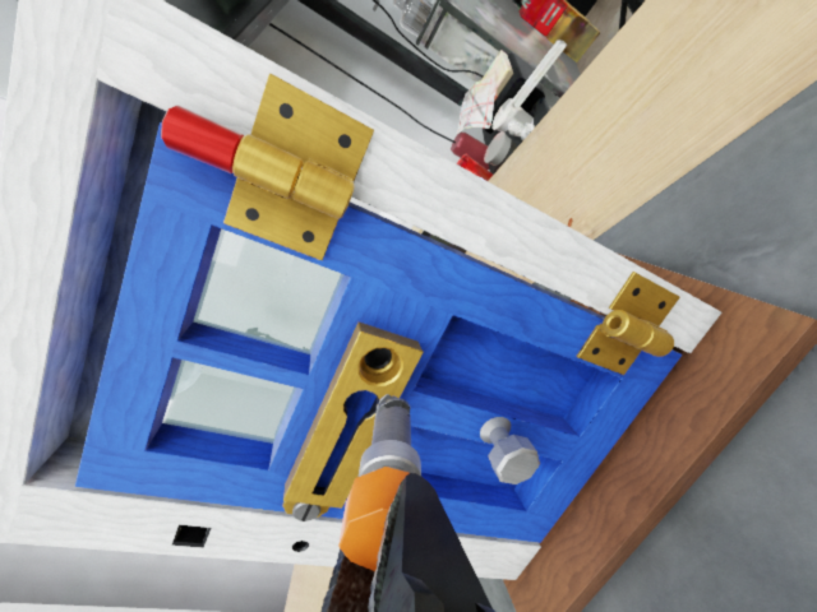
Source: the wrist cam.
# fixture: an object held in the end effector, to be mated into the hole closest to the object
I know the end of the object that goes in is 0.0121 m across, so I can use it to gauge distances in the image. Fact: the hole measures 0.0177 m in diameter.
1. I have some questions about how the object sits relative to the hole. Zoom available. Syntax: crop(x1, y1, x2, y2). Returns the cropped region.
crop(270, 290, 490, 510)
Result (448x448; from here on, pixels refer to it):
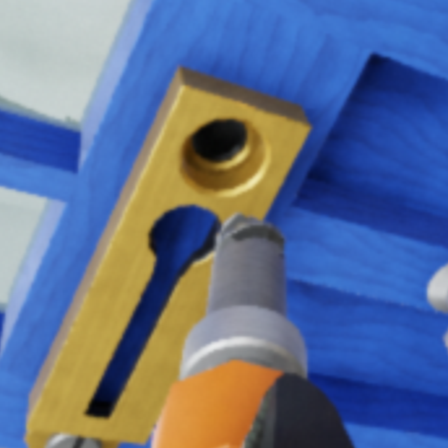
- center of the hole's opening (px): [224, 157]
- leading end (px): [251, 220]
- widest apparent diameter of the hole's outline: 84 px
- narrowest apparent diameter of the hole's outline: 70 px
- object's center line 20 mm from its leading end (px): [247, 296]
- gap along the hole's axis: 25 mm
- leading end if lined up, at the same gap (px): [244, 230]
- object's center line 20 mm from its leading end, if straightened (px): [274, 299]
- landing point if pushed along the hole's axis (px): [230, 148]
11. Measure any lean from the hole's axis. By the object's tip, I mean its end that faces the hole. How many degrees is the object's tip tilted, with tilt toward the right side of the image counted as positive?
11°
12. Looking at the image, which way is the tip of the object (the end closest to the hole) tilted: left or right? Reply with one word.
right
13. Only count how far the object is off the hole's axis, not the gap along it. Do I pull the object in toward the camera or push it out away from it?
Push it out away from the camera, 2 mm.
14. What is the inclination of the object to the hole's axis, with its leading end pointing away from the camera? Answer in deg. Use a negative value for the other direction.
5
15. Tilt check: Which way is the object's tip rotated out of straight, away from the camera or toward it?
The tip is rotated 5° away from the camera.
